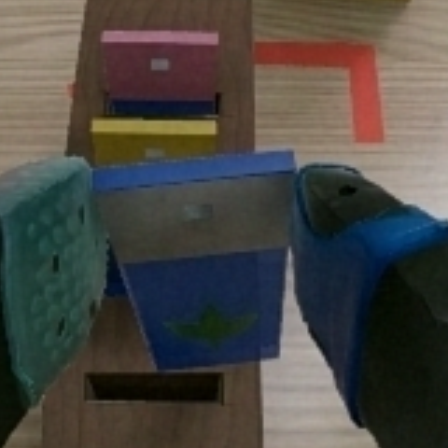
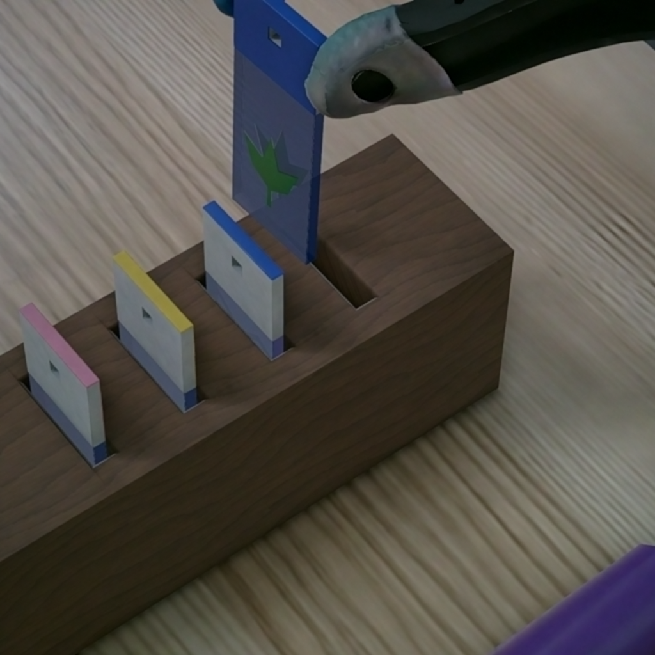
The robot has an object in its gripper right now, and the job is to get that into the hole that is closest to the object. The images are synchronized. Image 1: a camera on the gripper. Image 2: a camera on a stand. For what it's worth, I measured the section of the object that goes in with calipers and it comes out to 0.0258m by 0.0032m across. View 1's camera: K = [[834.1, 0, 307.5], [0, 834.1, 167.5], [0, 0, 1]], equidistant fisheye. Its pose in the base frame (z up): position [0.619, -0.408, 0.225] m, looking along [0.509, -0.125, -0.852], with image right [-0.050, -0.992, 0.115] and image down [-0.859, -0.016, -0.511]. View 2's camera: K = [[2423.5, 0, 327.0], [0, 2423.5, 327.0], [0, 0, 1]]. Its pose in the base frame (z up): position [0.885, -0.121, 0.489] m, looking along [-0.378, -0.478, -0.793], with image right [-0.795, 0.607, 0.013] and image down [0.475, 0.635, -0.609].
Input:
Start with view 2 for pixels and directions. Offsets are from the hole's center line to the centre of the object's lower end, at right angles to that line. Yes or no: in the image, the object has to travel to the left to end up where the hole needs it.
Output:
No
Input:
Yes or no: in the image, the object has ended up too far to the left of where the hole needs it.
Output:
Yes
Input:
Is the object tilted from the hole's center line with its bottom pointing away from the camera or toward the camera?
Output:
away
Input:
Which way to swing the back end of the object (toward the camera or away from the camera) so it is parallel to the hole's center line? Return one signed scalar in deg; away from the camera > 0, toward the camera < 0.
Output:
3.0
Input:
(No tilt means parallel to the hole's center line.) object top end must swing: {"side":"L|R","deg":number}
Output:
{"side":"L","deg":1.5}
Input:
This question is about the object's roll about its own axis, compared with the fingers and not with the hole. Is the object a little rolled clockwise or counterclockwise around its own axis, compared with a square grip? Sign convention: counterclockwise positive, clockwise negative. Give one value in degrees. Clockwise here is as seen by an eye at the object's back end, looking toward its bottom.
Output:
6.9
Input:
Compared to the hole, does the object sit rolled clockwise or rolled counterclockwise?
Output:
counterclockwise
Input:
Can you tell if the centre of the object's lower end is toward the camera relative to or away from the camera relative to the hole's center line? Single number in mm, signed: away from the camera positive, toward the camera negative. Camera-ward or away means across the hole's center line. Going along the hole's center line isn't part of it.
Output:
7.4
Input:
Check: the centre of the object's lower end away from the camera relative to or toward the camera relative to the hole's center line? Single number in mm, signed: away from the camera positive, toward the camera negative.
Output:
7.4
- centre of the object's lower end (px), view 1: (217, 358)
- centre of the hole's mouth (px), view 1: (152, 388)
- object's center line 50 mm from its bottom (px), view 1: (203, 256)
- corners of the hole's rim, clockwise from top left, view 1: (84, 372), (221, 374), (221, 404), (83, 401)
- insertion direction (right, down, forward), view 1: [-0.12, 0.51, 0.85]
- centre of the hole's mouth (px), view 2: (328, 262)
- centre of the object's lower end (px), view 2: (273, 228)
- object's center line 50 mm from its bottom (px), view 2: (278, 88)
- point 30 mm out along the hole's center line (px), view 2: (330, 177)
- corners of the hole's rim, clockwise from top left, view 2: (279, 230), (301, 218), (378, 295), (355, 309)
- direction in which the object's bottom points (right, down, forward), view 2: [-0.04, 0.57, 0.82]
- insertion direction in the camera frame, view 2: [-0.01, 0.61, 0.79]
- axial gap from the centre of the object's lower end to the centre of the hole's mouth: 3.3 mm
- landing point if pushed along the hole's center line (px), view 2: (273, 237)
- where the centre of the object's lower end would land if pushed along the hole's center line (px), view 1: (217, 363)
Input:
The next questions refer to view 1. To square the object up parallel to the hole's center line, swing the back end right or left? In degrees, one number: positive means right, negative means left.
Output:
3.3
